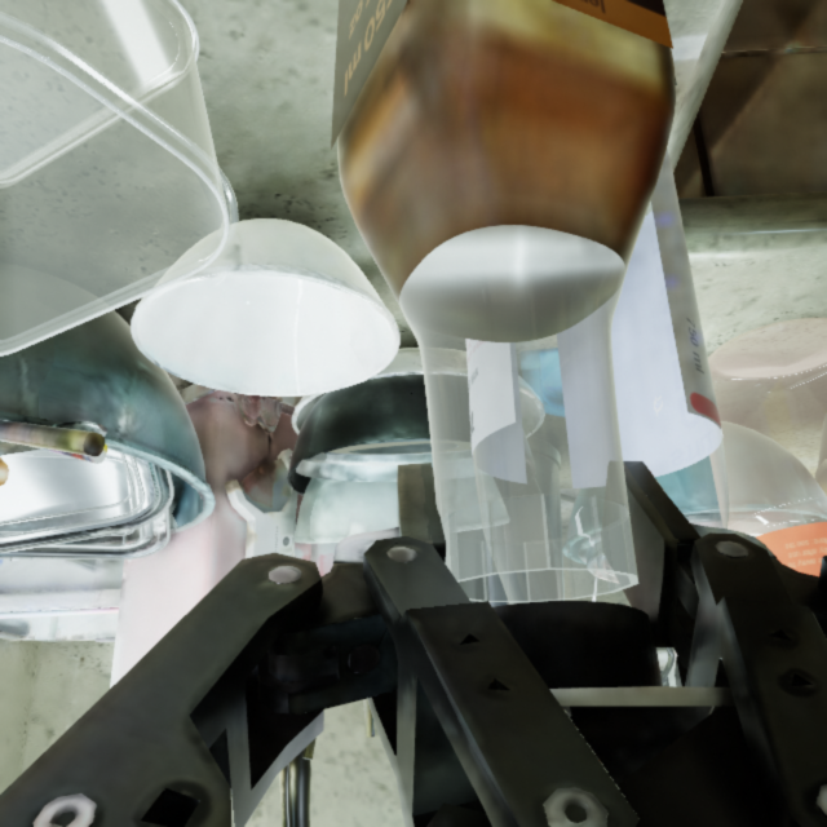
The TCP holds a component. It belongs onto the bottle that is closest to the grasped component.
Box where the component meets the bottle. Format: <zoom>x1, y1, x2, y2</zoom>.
<zoom>390, 460, 720, 790</zoom>
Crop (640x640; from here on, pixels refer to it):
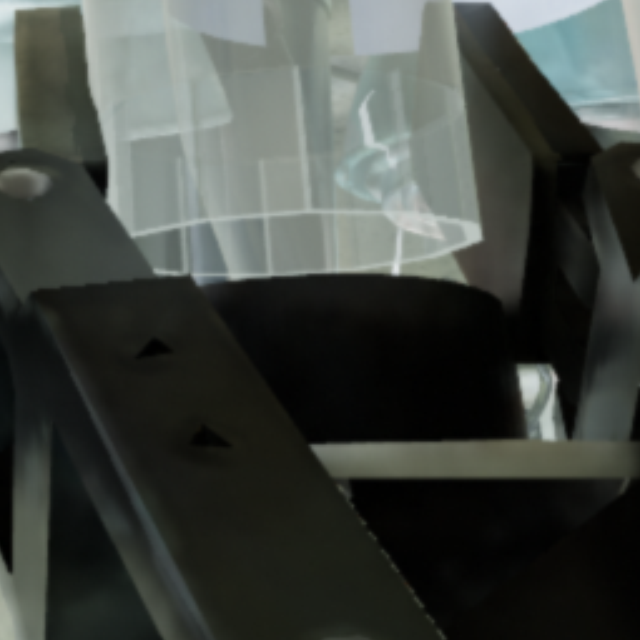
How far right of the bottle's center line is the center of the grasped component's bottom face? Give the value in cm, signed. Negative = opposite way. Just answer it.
0.0
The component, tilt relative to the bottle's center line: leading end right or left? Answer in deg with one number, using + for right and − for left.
-0.8
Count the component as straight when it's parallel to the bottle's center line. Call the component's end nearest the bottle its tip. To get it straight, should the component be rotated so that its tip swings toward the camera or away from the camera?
Toward the camera
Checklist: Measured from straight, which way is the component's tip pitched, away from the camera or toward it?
The tip is pitched 5.7° away from the camera.
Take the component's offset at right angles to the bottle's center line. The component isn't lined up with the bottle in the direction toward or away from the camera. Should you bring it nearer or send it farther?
Nearer
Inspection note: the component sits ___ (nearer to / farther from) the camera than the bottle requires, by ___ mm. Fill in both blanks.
Farther from, 11 mm
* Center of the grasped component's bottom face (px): [289, 327]
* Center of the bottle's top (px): [286, 247]
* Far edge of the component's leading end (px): [293, 368]
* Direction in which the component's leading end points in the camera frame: [-0.03, -0.88, 0.47]
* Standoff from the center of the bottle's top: 0.6 cm
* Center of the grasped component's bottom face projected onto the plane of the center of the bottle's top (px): [284, 265]
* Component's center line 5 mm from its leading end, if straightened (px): [294, 381]
